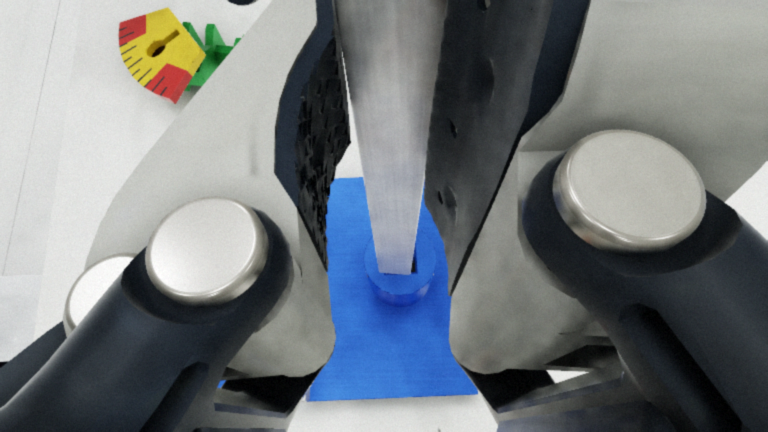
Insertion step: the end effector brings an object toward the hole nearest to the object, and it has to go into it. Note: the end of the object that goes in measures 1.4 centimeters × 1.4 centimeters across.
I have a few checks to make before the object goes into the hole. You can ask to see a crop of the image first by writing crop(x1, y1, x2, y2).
crop(350, 210, 450, 310)
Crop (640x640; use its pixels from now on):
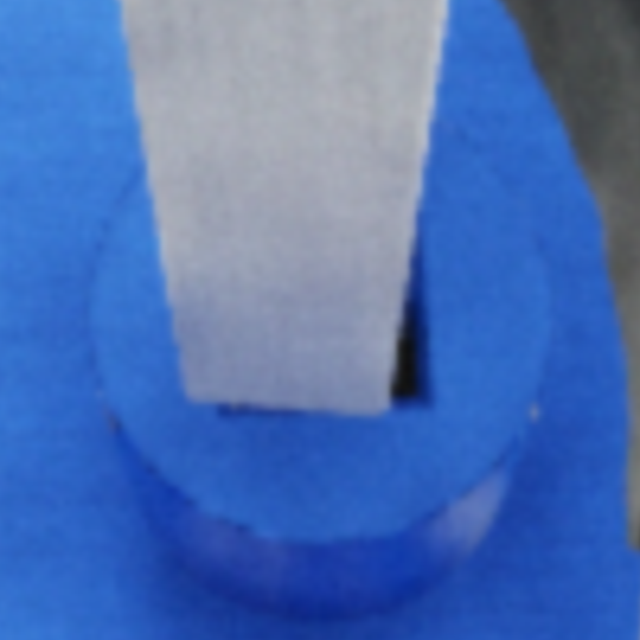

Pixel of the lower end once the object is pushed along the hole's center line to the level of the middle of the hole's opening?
x=293, y=372

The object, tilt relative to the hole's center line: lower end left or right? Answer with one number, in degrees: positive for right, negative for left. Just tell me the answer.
-0.1

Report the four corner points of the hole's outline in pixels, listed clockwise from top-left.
x=217, y=218, x=412, y=209, x=425, y=400, x=225, y=409

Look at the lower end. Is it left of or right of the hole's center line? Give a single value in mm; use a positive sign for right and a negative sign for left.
-2.1

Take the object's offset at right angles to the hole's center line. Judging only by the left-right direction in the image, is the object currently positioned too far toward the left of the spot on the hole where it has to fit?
Yes

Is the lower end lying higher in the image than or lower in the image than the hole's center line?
lower

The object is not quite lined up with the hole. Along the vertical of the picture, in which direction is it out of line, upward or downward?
Downward

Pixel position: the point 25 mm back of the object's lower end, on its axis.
x=292, y=207

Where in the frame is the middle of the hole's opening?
x=320, y=308

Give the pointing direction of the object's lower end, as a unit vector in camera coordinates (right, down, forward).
[0.03, 0.35, 0.94]

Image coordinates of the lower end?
x=293, y=311

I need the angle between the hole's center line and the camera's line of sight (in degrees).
14.8

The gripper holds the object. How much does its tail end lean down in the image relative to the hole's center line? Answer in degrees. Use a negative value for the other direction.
0.0

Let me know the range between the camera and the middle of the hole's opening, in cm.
20.8 cm

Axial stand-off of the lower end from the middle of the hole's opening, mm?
Unclear from nearly end-on: about 3 to 25 mm. A side view would settle it.
